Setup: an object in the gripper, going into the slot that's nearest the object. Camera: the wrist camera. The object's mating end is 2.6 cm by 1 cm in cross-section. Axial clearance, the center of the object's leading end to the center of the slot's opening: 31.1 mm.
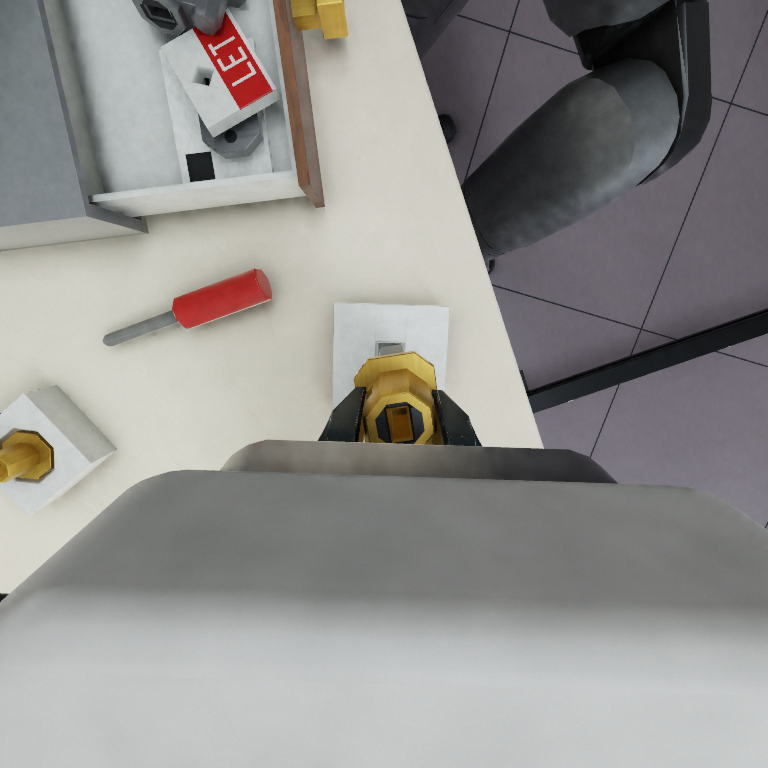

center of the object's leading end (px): (395, 375)
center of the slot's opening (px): (389, 372)
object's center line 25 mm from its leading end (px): (397, 392)
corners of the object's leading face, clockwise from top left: (379, 347), (403, 343), (412, 402), (389, 405)
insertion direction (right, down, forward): [0.01, -0.19, 0.98]
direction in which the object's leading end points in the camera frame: [0.01, -0.28, 0.96]
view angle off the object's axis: 15°
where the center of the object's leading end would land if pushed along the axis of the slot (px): (394, 364)
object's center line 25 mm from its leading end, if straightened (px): (397, 386)

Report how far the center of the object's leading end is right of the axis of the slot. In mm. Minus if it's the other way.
2.7

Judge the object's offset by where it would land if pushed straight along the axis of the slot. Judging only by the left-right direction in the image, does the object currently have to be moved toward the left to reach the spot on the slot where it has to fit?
Yes

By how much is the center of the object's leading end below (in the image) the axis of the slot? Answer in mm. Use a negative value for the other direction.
-4.0

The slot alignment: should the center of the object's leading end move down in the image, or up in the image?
down

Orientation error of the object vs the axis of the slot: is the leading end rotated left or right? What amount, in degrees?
0°

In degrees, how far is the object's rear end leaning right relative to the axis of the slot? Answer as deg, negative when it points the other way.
0

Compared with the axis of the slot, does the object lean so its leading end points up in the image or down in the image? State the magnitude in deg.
up, 5°

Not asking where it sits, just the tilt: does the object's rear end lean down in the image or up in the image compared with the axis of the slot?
down

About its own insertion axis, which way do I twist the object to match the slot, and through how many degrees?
Clockwise, through 11 degrees.
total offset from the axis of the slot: 4.8 mm
